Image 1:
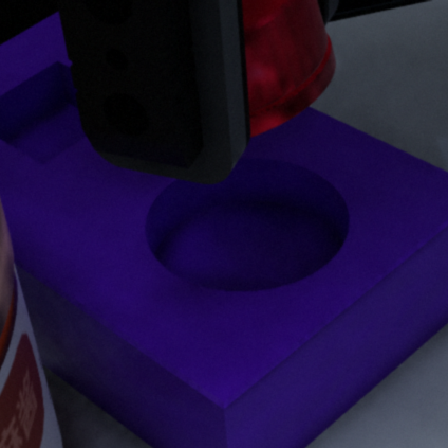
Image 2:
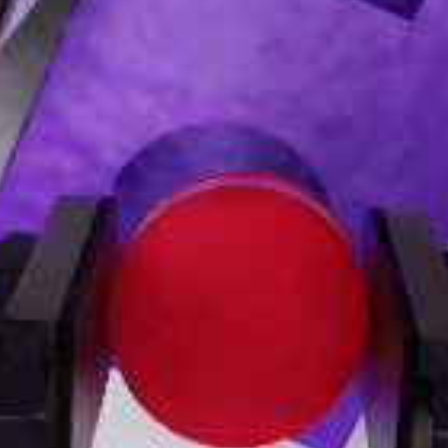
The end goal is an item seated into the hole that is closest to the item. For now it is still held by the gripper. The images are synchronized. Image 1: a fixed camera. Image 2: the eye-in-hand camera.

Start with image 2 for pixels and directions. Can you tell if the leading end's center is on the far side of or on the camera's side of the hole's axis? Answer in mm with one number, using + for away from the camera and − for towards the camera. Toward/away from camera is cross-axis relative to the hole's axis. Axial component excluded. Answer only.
-1.7
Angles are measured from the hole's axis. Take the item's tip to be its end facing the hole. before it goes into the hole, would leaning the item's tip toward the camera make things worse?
no
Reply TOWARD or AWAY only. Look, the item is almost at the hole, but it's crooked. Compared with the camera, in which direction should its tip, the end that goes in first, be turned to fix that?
TOWARD
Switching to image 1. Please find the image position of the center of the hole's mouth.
[245, 221]
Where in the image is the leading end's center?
[235, 89]
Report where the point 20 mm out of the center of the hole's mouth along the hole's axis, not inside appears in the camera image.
[238, 117]
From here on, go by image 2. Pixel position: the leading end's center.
[237, 295]
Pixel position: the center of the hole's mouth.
[216, 236]
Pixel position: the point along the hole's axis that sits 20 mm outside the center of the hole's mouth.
[211, 297]
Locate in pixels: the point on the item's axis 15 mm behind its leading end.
[236, 320]
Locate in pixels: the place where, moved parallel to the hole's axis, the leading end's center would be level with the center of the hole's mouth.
[240, 226]
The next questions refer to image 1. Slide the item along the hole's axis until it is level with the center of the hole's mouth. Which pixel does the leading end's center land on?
[244, 206]
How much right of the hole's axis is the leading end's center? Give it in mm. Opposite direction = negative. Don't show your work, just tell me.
-0.1
